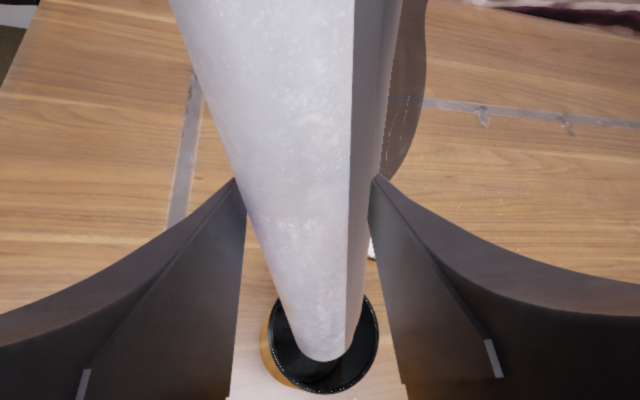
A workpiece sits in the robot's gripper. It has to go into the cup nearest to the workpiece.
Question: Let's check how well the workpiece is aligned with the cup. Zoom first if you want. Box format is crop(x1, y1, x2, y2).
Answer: crop(160, 50, 510, 400)
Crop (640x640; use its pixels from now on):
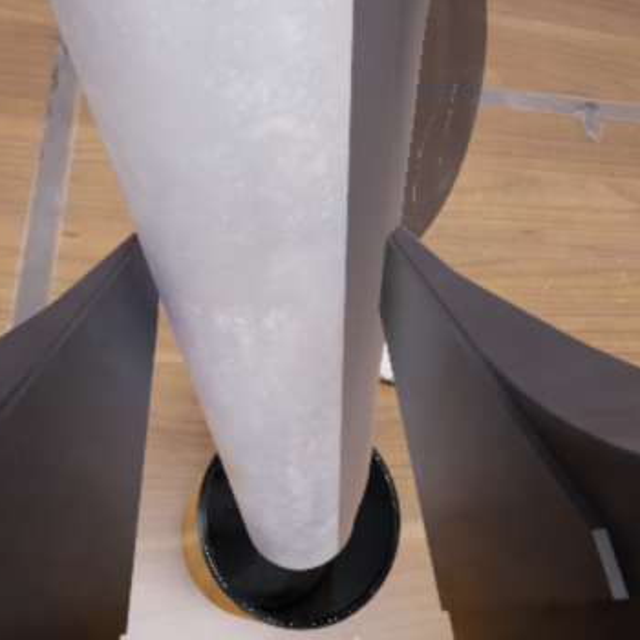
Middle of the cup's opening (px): (302, 511)
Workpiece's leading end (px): (299, 512)
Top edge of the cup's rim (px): (302, 414)
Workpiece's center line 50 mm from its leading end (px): (294, 470)
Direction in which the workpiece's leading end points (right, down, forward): [0.04, 0.59, 0.80]
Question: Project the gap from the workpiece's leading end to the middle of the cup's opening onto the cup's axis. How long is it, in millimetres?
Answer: Unclear from nearly end-on: probably 0 to 17 mm. A side view would settle it.
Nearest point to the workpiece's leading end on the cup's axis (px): (308, 508)
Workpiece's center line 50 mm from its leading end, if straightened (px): (332, 497)
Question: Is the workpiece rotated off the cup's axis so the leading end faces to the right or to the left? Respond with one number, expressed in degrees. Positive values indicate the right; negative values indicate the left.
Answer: 15
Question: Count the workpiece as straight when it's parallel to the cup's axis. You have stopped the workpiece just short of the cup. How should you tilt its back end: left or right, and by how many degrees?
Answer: Right, 15°
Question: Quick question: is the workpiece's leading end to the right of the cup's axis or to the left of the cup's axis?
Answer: Left
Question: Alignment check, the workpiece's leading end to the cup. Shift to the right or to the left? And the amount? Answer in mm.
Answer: Right, 3.9 mm
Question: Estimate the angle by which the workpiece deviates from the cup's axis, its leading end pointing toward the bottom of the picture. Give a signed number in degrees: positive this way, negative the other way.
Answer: 11
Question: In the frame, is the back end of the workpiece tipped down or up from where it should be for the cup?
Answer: up
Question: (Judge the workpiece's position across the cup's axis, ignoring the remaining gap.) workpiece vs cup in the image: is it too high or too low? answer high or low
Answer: low
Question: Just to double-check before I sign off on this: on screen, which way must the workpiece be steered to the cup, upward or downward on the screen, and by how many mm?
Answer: Upward, 1.5 mm
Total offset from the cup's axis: 4.2 mm
